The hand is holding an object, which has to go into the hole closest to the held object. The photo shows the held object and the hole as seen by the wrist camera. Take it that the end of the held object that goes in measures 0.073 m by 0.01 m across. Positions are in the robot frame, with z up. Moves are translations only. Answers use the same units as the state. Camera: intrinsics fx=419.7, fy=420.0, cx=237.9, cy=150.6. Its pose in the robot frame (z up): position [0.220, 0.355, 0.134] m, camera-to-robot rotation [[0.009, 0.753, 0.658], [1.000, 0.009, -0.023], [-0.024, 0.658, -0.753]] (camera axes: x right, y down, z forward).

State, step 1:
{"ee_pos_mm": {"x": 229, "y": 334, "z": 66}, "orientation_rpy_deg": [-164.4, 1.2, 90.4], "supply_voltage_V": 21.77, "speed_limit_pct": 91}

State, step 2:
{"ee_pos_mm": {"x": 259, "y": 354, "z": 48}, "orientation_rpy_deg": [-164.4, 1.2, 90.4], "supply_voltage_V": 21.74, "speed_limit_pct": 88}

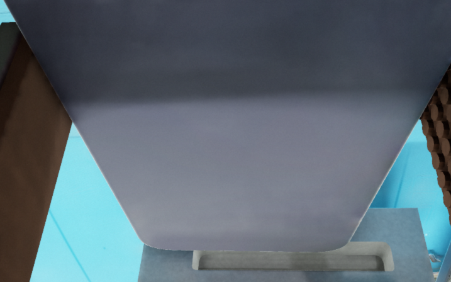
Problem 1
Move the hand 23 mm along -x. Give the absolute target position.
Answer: {"x": 236, "y": 354, "z": 48}
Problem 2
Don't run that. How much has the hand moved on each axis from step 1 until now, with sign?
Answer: {"x": 30, "y": 20, "z": -18}
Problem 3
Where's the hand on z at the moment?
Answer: 48 mm
